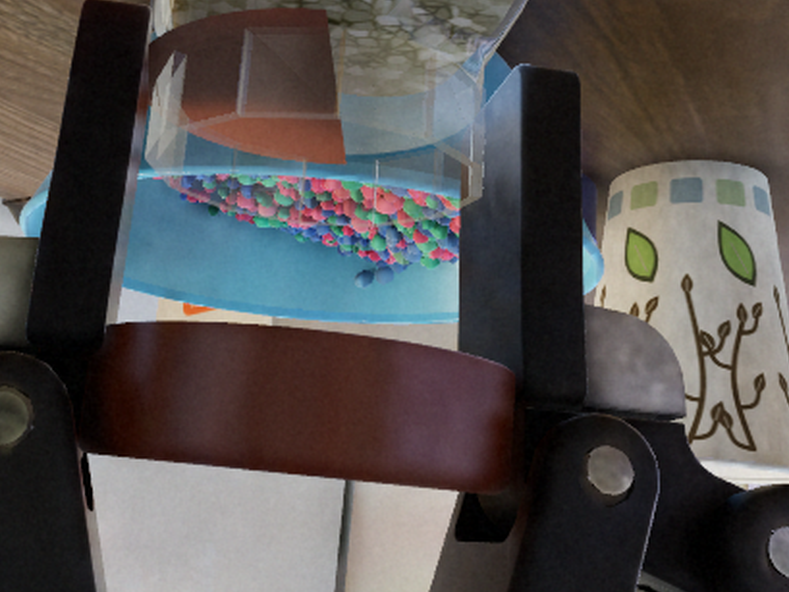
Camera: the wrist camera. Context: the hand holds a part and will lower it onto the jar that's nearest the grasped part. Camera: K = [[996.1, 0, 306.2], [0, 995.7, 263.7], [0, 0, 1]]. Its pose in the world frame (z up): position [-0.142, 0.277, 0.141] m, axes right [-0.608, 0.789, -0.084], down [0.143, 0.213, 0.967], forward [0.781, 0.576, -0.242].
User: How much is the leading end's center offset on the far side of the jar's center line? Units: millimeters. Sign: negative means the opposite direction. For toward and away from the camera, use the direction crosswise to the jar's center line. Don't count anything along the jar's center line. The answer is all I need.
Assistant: -3
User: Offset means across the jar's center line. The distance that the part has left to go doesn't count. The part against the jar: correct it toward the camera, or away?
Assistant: away
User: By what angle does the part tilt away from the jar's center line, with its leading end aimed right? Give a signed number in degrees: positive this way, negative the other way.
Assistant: 0.6
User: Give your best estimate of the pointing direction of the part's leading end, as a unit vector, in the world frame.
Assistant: [-0.04, -0.01, -1.00]
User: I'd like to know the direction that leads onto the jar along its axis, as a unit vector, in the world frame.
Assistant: [0.00, 0.00, -1.00]
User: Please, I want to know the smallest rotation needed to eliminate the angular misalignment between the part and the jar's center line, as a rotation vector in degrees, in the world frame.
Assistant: [1, -2, 0]
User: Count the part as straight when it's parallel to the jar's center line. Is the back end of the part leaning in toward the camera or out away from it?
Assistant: away
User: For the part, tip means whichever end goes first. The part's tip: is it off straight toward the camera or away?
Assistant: Toward, by 2.2°.
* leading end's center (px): (301, 356)
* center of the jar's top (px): (316, 178)
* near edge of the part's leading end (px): (303, 326)
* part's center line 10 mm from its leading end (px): (292, 452)
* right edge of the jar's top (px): (484, 192)
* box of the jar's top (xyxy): [149, 112, 483, 226]
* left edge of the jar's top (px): (148, 163)
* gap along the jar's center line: 21 mm
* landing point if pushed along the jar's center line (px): (317, 168)
